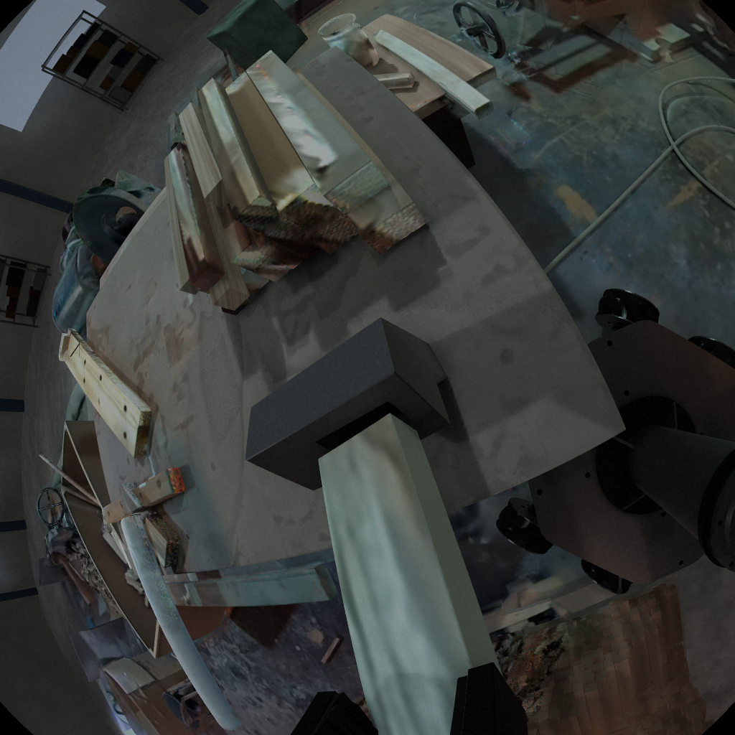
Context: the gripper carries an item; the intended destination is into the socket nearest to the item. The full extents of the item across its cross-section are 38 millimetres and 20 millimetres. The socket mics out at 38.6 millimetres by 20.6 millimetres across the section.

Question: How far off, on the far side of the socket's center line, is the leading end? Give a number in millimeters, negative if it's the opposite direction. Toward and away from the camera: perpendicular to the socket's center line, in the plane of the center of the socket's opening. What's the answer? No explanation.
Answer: 0

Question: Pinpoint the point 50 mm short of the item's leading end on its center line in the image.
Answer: (397, 561)

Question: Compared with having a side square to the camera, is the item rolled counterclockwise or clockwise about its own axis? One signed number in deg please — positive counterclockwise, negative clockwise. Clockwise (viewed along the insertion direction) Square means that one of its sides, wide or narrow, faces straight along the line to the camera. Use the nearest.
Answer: +31

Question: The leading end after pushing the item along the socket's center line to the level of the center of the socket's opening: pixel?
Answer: (365, 432)

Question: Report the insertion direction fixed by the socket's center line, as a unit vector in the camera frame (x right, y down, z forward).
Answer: [-0.12, -0.69, 0.71]

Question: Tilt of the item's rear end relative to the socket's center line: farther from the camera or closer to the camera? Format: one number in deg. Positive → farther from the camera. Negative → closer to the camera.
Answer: 0

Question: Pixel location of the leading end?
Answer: (367, 445)

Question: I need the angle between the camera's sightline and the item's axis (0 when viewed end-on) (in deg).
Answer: 58°

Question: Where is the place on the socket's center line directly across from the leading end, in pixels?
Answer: (366, 445)

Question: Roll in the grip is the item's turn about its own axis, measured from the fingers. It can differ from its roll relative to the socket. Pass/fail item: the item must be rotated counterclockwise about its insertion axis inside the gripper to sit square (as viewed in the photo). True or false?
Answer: False

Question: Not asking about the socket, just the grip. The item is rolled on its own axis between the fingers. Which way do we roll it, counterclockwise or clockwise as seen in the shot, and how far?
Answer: Clockwise, 7°

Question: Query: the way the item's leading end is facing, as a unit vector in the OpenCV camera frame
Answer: [-0.21, -0.68, 0.71]

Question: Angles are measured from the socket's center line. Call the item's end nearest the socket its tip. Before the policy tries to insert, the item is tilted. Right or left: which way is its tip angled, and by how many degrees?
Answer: Left, 5 degrees

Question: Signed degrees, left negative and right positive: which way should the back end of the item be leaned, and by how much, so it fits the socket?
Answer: -5°

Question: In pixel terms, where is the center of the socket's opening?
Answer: (364, 433)

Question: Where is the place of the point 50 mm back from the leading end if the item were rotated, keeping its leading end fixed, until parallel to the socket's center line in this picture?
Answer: (385, 564)

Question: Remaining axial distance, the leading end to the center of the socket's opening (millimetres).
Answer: 6 mm
